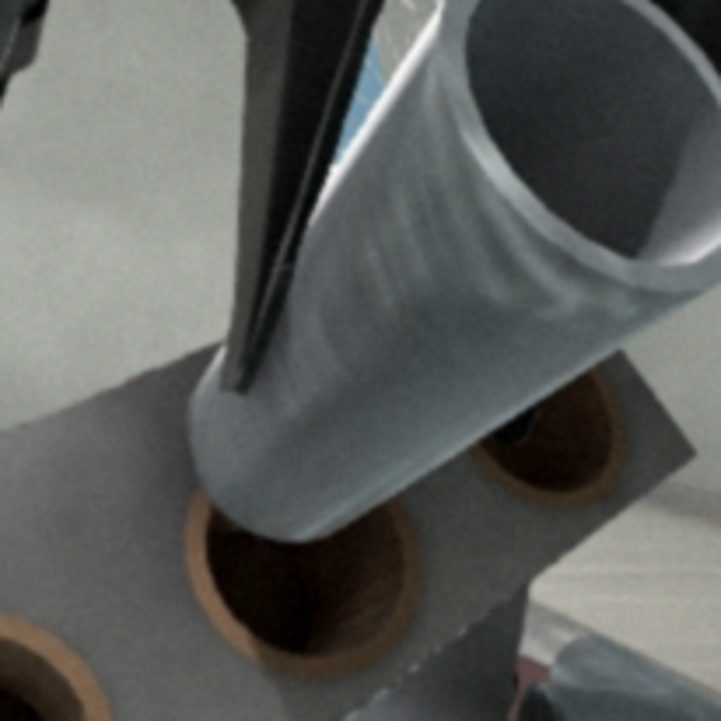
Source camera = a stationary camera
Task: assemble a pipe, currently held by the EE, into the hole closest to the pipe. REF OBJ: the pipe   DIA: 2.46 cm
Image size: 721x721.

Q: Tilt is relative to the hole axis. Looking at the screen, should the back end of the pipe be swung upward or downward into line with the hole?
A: upward
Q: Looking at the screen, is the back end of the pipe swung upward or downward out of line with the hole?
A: downward
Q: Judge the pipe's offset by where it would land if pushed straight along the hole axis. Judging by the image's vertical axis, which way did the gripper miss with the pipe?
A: Up
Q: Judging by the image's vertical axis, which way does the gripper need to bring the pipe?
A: Down
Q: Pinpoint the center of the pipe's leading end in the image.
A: [283, 443]
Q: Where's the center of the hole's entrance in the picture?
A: [308, 550]
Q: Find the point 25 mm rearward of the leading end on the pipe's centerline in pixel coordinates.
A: [385, 340]
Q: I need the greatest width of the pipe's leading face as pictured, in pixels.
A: 206
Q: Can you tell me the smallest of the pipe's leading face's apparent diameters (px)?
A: 175
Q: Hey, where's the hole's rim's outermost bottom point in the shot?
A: [311, 658]
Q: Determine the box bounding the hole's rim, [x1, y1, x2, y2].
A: [205, 452, 404, 657]
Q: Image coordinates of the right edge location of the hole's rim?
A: [404, 561]
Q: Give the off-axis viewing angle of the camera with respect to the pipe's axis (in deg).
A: 32
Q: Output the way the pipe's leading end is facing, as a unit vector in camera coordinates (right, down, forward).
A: [-0.35, 0.28, 0.89]
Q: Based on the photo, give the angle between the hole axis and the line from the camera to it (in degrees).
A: 29
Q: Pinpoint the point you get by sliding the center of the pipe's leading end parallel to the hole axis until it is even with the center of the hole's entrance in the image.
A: [259, 472]
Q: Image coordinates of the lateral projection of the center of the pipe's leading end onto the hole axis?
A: [337, 528]
